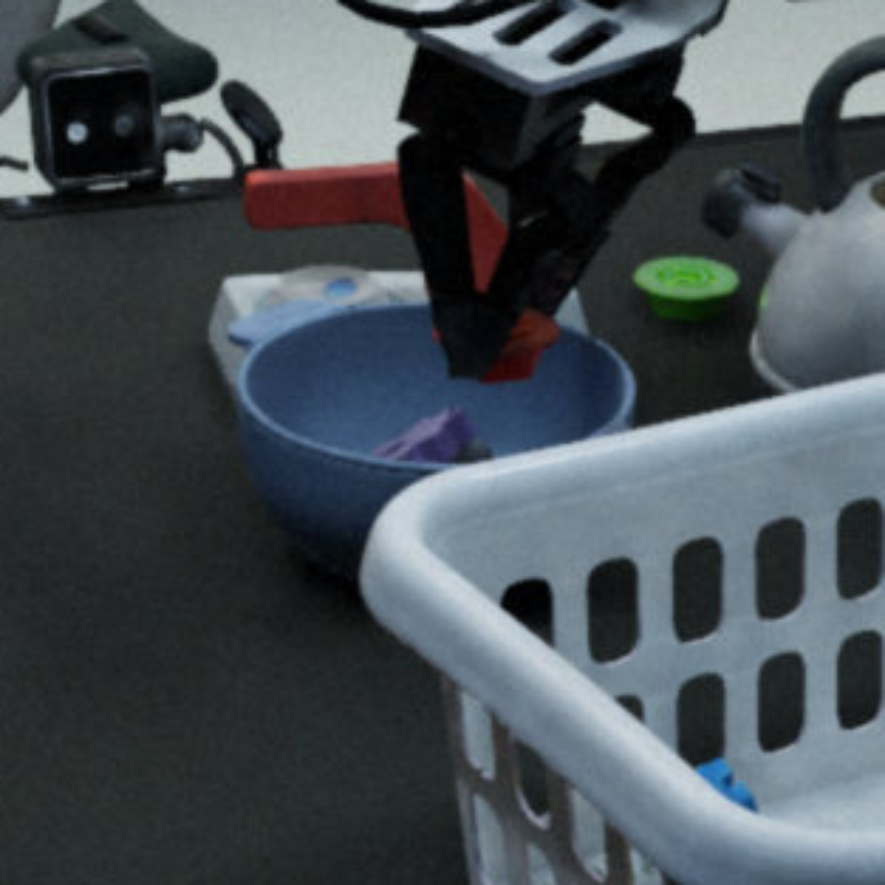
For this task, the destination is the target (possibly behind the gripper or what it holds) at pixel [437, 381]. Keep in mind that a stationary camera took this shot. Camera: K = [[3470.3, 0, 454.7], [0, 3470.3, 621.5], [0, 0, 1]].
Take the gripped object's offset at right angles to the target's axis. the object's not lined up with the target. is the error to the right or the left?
to the right
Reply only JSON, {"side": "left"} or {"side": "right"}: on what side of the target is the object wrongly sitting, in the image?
{"side": "right"}
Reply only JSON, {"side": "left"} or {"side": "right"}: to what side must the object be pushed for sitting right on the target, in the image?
{"side": "left"}
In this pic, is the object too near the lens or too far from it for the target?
Too near
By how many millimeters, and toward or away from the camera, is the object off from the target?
15.2 mm toward the camera.
